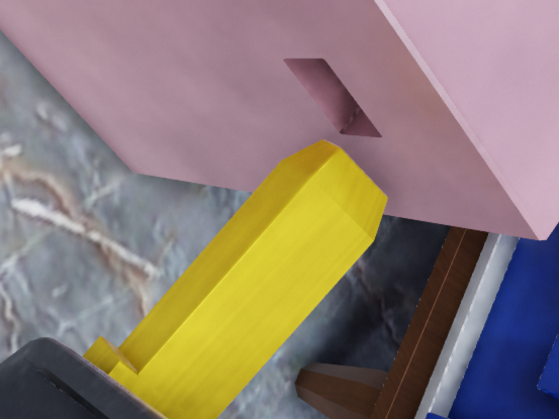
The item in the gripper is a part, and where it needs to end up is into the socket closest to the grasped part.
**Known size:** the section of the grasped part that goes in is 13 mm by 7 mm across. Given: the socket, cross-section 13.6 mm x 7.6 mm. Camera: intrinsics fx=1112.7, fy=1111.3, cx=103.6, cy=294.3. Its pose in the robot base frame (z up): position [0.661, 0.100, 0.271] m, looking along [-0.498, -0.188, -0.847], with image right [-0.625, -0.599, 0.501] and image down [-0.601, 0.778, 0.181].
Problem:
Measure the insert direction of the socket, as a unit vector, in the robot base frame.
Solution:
[0.00, -1.00, 0.00]

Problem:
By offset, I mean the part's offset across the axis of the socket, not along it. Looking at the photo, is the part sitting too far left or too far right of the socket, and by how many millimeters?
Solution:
Too far right, 7 mm

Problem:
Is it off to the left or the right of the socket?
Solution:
right

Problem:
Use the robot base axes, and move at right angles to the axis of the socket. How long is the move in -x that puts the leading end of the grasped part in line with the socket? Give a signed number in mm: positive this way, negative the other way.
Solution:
-4

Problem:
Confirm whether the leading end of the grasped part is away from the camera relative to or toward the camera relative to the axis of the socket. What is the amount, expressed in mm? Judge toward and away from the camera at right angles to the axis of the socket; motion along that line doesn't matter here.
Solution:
toward, 3 mm

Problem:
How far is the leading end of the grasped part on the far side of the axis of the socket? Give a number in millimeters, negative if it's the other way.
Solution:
-3

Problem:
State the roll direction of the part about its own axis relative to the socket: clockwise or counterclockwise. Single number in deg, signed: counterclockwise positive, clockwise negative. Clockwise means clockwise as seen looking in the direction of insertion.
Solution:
0

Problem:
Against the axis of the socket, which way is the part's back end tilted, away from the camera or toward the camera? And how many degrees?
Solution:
away, 15°

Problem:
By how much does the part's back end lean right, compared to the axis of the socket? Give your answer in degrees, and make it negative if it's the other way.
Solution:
-5

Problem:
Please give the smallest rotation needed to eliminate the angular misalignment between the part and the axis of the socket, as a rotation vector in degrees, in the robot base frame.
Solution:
[15, 0, -5]

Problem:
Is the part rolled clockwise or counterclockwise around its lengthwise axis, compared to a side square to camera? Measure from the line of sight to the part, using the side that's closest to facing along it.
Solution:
clockwise
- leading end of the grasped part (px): (356, 168)
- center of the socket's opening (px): (332, 98)
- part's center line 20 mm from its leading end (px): (243, 297)
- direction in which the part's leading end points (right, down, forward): [0.65, -0.75, -0.08]
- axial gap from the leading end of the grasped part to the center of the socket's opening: 7 mm
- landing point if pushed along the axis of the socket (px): (388, 124)
